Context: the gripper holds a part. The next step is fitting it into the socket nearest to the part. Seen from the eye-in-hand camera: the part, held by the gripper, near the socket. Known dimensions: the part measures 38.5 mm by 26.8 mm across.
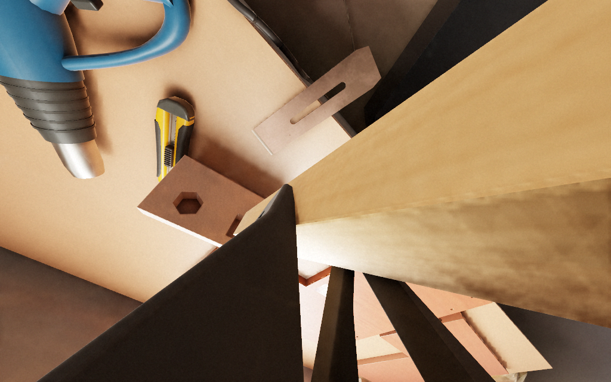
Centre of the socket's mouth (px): [247, 231]
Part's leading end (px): [255, 231]
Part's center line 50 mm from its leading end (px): [268, 229]
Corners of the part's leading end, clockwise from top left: [246, 211], [276, 228], [265, 250], [232, 234]
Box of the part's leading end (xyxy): [232, 211, 276, 250]
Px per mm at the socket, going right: 0.8
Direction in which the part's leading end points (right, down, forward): [-0.45, 0.22, 0.87]

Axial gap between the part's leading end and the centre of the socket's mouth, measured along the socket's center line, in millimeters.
Can't tell exactly from nearly end-on: about 39 to 67 mm. A look from the side would help.

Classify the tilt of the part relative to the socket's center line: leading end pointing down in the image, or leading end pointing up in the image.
Up

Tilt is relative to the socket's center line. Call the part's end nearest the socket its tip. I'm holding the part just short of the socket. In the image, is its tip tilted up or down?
Up

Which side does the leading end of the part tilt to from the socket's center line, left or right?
Right

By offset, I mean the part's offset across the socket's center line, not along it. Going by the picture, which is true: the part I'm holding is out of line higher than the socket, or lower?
lower

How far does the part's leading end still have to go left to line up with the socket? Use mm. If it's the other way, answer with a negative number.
-0.4

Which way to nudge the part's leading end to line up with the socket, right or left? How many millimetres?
Right, 0.4 mm

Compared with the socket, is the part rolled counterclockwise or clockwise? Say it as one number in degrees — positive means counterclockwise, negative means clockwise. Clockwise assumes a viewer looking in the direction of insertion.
-1
